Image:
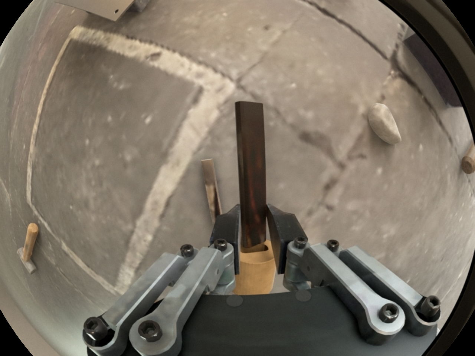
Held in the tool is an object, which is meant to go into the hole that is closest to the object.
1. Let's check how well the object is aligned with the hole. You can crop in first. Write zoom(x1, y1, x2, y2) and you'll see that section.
zoom(190, 150, 320, 280)
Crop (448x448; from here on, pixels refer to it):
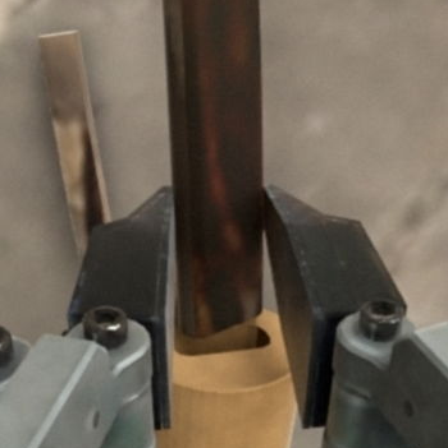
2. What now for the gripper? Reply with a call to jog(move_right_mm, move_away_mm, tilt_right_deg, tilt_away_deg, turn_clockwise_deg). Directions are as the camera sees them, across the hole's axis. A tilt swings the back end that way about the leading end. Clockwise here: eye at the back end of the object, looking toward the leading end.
jog(0.2, -4.8, 5, 2, 19)
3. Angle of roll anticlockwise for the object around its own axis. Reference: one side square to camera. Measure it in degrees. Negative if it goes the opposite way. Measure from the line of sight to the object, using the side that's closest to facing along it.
36
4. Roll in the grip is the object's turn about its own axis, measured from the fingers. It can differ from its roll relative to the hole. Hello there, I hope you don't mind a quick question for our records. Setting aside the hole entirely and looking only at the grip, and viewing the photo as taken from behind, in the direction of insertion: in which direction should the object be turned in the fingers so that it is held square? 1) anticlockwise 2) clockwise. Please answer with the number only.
2
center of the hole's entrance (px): (220, 340)
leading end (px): (221, 319)
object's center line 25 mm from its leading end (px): (219, 216)
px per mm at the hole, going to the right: 4.7
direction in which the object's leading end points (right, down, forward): [0.05, 0.98, 0.20]
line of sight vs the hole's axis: 58 degrees
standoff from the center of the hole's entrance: 2.3 mm
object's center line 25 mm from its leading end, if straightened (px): (229, 215)
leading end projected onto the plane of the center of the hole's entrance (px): (220, 328)
